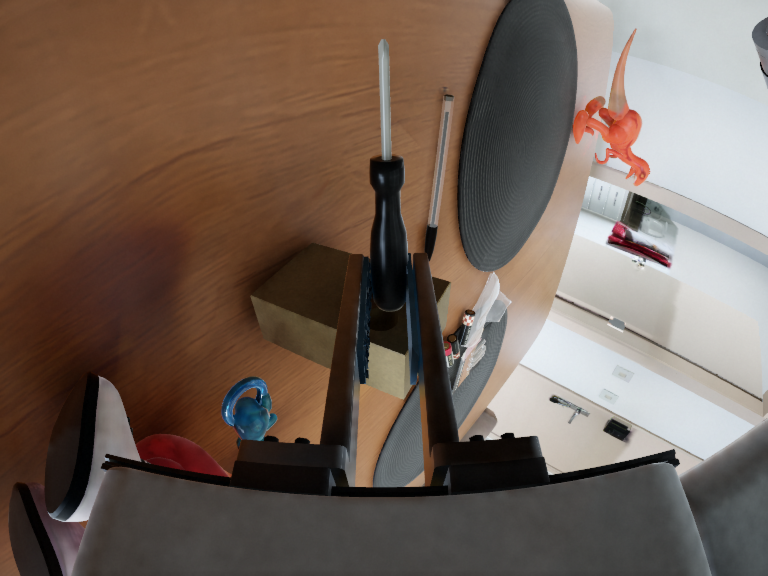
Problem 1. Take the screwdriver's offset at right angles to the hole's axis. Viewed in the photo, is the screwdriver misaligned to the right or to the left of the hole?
Right

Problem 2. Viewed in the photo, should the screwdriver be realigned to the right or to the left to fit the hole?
Left

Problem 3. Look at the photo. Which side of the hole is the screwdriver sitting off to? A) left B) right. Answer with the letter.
B

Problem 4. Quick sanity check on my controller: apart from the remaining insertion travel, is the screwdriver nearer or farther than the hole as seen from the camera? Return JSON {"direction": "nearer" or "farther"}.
{"direction": "nearer"}

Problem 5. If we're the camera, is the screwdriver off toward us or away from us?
toward us

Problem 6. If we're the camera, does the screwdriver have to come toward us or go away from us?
away from us

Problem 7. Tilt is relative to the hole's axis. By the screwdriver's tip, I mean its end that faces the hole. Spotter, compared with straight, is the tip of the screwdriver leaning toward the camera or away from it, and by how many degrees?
Toward the camera, 3°
